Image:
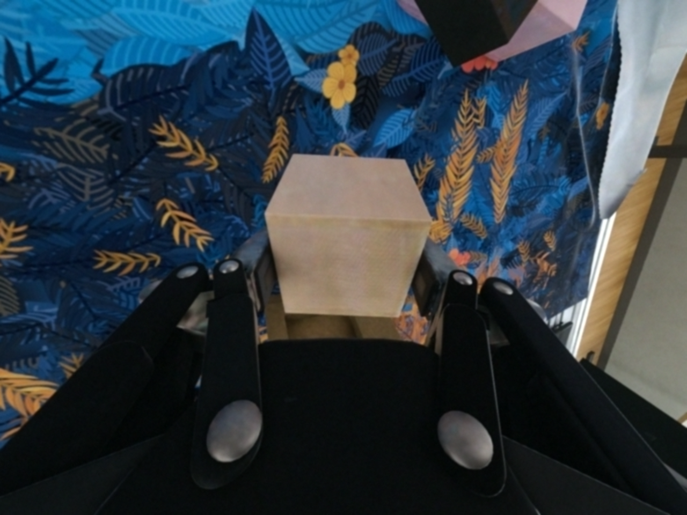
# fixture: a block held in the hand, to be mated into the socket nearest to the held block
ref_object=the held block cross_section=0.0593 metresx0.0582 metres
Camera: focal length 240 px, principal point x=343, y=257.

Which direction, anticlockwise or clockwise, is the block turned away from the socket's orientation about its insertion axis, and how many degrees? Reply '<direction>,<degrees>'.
clockwise,19.9
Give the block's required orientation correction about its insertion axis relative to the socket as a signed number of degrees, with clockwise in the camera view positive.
-19.9°
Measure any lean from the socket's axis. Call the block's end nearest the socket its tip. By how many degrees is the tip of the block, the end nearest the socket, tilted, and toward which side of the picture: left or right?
7.0° to the right
